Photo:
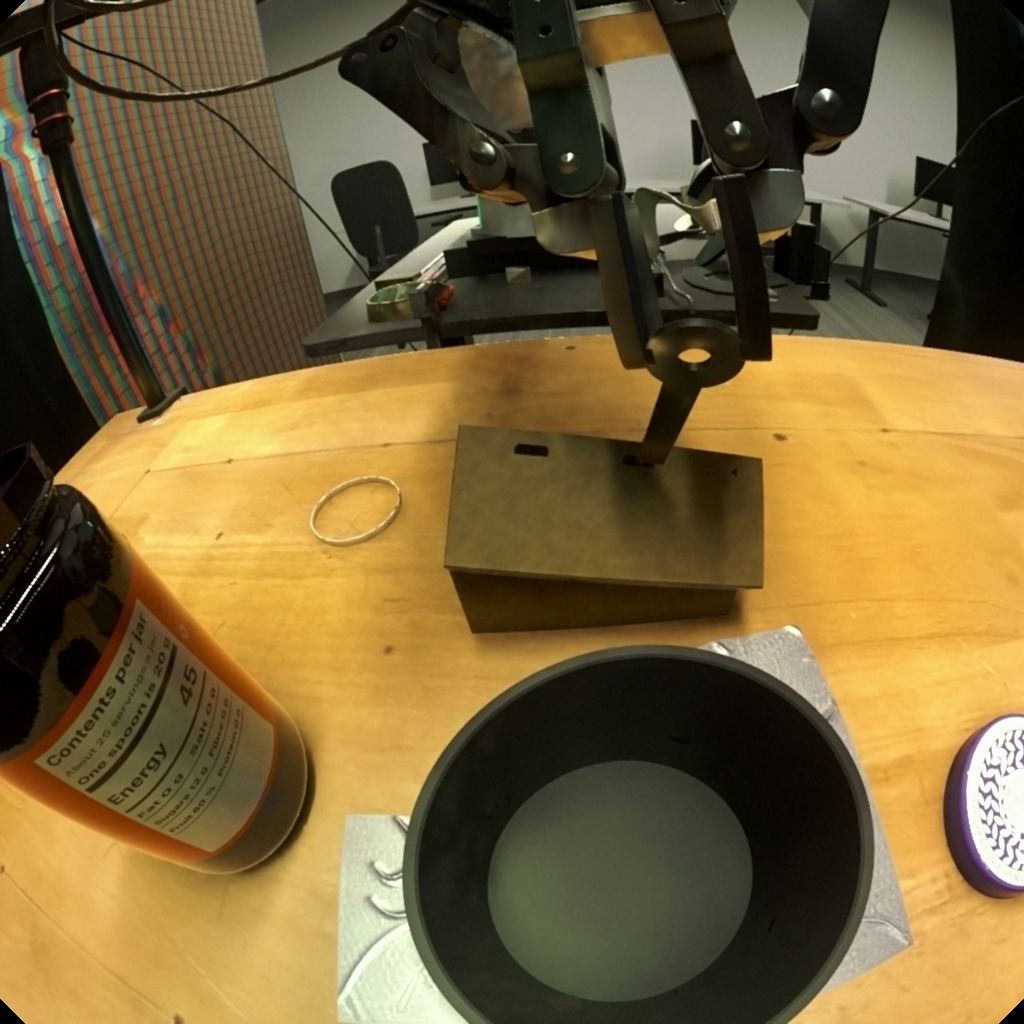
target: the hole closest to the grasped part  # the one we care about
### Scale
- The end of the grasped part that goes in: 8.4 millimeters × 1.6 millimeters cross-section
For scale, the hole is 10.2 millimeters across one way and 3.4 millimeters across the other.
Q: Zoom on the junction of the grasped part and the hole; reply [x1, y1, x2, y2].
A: [580, 390, 690, 500]
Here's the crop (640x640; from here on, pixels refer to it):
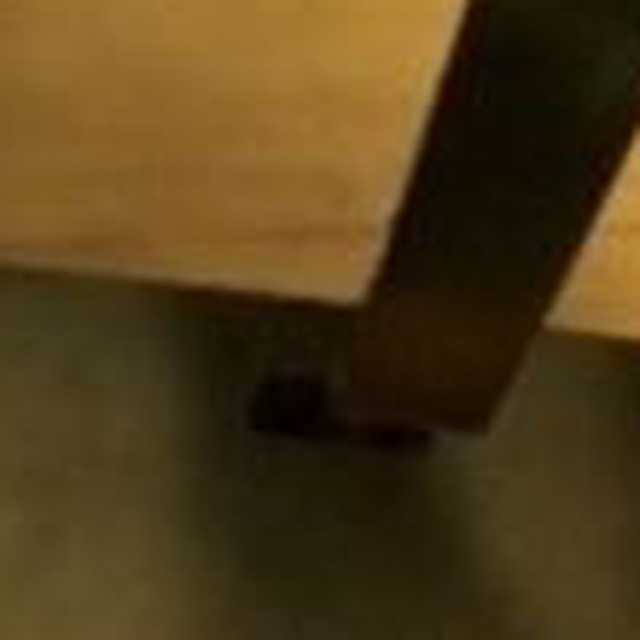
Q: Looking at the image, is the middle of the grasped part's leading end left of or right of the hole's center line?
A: Right
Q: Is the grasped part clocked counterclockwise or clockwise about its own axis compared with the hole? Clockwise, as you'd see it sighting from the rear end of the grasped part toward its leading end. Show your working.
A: Across its leading end, its midline runs from (325, 401) to (484, 428)
Matched to the hole, that would run from (325, 408) to (484, 420)
So it's rolled about 6° clockwise
Answer: Clockwise
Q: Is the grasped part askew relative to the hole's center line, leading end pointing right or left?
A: Right
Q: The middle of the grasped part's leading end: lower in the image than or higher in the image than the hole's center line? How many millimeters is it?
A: Lower, 2.3 mm
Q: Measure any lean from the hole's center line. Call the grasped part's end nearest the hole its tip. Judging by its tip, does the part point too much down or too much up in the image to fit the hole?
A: down
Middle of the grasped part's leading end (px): (405, 414)
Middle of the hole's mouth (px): (343, 413)
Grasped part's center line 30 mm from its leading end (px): (558, 71)
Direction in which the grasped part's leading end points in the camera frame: [0.04, 0.37, 0.93]
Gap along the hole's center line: 7.8 mm
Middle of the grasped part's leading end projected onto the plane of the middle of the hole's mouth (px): (360, 455)
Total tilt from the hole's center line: 12 deg
